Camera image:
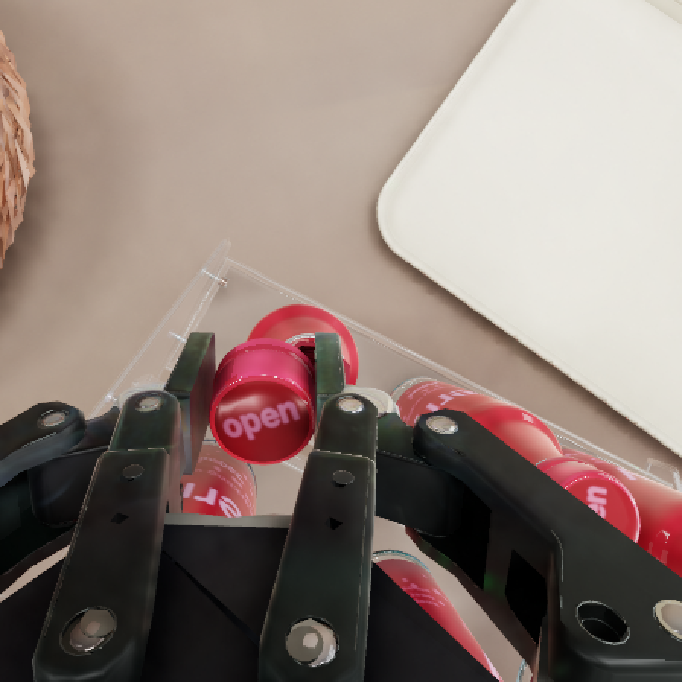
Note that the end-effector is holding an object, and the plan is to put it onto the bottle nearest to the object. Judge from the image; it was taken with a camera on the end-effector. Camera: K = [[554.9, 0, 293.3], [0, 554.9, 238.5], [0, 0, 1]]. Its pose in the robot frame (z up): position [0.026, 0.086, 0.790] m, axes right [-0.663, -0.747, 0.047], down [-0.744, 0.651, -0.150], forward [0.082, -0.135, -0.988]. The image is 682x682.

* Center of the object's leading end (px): [266, 384]
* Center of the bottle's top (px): [312, 379]
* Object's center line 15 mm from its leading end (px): [262, 416]
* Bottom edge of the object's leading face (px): [267, 428]
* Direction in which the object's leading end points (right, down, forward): [0.01, -0.30, 0.95]
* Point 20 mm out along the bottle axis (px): [318, 386]
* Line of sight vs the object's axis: 32 deg

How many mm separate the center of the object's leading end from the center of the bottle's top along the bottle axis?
Unclear from nearly end-on: probably 0 to 16 mm. A side view would help.
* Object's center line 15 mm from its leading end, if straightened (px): [265, 390]
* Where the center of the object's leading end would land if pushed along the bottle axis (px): [266, 381]
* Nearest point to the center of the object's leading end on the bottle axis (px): [315, 382]

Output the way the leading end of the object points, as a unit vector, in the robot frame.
[0.29, -0.33, -0.90]

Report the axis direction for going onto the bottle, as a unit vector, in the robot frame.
[0.00, 0.00, -1.00]

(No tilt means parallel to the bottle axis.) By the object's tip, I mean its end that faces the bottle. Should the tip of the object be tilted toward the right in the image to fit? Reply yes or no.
no

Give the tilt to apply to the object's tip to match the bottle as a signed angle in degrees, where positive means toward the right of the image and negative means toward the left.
-3°

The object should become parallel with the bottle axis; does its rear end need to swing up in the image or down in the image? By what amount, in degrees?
Up, 26 deg

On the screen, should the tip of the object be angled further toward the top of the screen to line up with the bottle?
No

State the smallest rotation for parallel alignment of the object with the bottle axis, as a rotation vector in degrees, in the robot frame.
[20, 17, 0]
